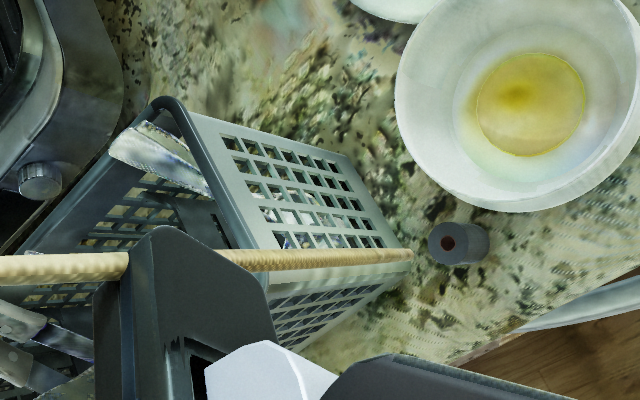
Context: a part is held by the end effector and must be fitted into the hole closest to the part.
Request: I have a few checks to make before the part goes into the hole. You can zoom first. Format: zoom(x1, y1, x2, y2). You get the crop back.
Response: zoom(360, 210, 470, 320)
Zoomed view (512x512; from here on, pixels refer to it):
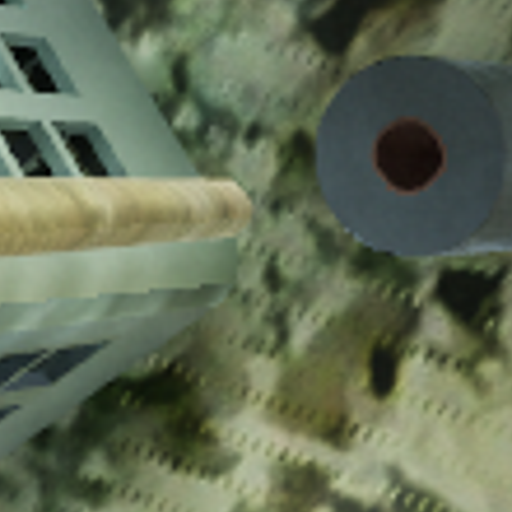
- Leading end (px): x=225, y=208
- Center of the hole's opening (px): x=408, y=156
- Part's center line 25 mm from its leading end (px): x=168, y=211
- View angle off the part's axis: 11 degrees
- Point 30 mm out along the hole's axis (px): x=295, y=155
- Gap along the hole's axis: 30 mm
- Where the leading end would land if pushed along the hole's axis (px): x=343, y=204
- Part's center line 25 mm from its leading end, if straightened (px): x=108, y=212

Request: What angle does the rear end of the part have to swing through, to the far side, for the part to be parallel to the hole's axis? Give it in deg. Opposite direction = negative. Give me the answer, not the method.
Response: 13

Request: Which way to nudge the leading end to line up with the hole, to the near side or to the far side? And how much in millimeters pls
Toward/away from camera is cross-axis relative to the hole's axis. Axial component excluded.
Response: Near side, 7 mm

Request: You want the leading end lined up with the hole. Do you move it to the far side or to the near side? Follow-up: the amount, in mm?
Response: Near side, 7 mm
